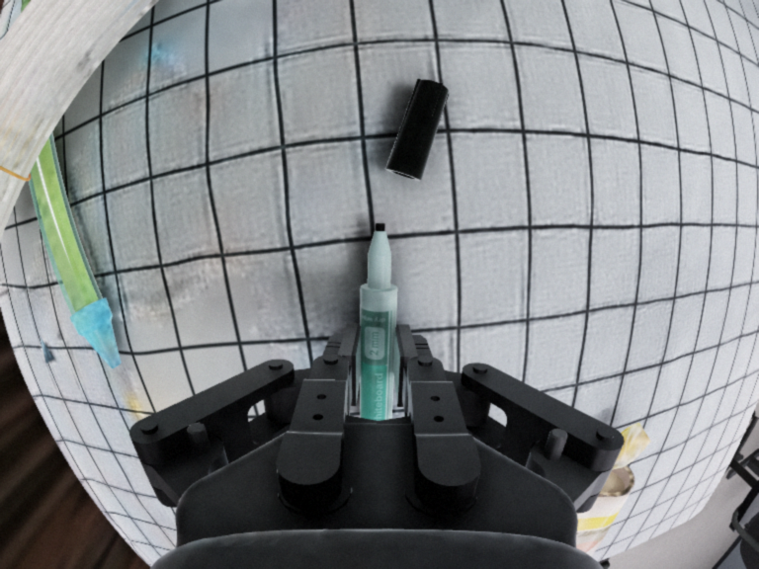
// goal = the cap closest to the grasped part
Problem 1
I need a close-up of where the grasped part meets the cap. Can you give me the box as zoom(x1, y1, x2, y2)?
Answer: zoom(300, 130, 490, 320)
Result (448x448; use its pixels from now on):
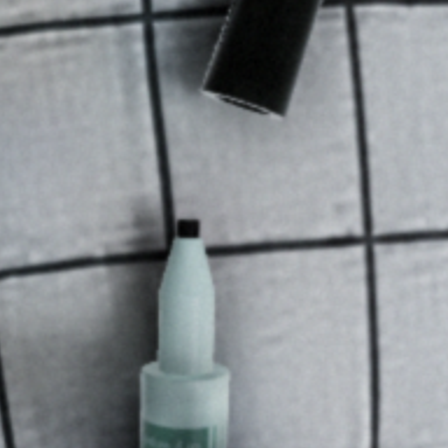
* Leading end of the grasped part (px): (188, 219)
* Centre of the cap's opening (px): (242, 105)
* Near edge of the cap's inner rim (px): (244, 103)
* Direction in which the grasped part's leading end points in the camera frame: [0.02, -0.97, -0.23]
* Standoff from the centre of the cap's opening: 22 mm
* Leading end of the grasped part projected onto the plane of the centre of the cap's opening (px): (228, 100)

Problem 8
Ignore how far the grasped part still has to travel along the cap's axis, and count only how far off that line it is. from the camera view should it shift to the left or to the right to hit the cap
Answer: to the right

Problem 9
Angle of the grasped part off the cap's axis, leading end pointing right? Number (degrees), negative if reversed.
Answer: -17

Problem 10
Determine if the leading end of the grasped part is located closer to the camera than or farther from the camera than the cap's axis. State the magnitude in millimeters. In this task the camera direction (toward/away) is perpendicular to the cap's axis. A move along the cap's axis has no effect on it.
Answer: Hard to tell from this view: somewhere between 9 mm closer and 11 mm farther. I'd look again from closer, or from another side.
